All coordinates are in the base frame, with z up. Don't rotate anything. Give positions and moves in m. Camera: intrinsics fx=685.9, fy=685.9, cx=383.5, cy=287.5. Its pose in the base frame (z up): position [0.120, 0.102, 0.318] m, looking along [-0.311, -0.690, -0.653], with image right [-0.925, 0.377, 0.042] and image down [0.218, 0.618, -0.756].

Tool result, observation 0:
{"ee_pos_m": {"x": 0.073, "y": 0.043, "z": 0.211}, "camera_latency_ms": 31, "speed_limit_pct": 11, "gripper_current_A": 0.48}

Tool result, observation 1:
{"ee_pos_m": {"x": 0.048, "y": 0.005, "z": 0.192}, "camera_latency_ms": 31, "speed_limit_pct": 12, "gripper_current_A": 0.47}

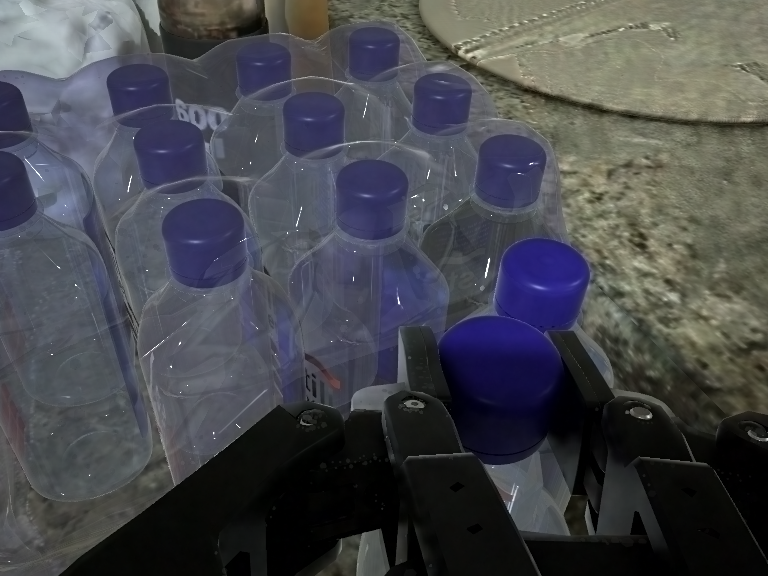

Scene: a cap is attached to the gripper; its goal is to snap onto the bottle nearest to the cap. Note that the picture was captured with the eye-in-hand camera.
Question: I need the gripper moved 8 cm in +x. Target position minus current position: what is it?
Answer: {"x": 0.080, "y": 0.000, "z": 0.000}
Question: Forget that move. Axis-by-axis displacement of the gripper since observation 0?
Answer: {"x": -0.025, "y": -0.038, "z": -0.019}
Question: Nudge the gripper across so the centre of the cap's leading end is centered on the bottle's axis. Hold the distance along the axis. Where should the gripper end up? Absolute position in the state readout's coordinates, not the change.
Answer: {"x": 0.048, "y": 0.012, "z": 0.192}
